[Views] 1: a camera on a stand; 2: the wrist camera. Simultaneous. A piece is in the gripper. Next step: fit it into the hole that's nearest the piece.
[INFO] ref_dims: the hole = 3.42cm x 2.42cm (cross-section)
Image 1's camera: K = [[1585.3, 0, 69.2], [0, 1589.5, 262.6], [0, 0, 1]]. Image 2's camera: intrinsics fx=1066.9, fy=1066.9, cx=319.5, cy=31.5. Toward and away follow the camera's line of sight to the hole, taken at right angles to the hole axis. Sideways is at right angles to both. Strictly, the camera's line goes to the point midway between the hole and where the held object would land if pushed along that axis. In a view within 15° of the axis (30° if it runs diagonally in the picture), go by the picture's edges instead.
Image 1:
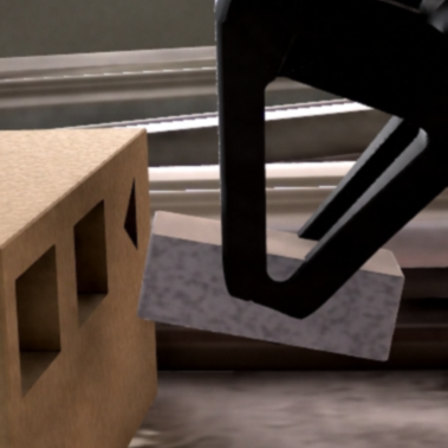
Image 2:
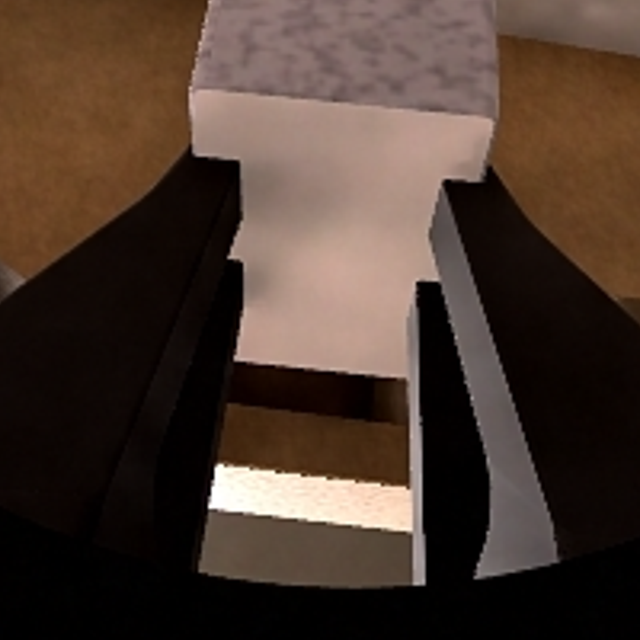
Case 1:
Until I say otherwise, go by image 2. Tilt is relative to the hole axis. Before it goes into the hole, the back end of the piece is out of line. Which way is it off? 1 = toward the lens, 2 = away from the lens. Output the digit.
2

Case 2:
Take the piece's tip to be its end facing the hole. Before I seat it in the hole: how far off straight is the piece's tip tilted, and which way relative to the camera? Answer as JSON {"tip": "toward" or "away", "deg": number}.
{"tip": "toward", "deg": 8}

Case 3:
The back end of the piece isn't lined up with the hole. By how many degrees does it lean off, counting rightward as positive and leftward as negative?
-12°
